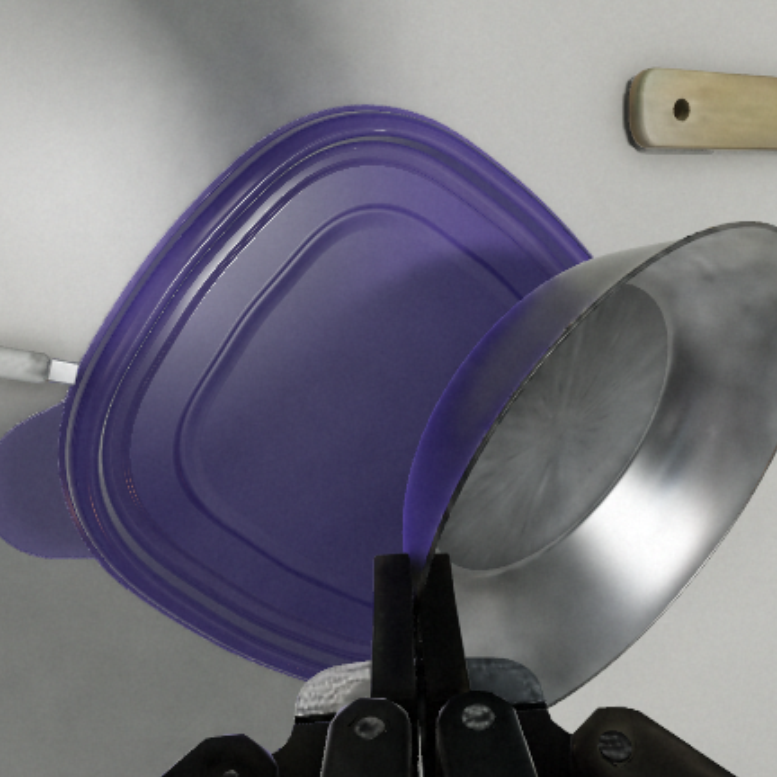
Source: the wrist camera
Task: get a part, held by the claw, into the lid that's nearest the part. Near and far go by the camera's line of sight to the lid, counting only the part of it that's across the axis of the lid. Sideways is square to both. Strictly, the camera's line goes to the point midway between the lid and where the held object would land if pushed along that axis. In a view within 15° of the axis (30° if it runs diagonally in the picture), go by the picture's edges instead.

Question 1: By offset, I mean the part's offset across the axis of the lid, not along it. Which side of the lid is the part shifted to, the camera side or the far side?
The far side, 12.6 mm.

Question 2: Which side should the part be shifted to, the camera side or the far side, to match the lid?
The camera side, 12.6 mm.

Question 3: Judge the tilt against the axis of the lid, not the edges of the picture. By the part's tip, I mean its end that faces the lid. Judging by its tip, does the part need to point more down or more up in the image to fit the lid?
down

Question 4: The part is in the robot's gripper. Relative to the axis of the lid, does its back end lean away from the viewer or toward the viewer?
Away

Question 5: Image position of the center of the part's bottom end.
(555, 430)

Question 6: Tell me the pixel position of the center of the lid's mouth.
(406, 422)

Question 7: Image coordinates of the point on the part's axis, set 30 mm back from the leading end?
(647, 498)

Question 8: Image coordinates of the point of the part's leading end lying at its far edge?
(629, 464)

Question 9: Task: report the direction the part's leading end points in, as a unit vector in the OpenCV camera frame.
[-0.63, -0.45, 0.63]

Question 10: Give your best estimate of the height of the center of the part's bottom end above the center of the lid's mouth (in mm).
54.5 mm

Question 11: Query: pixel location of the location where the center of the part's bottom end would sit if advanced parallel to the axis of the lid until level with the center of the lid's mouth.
(465, 389)

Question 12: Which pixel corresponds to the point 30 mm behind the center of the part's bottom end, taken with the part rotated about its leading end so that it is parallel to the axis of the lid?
(627, 462)
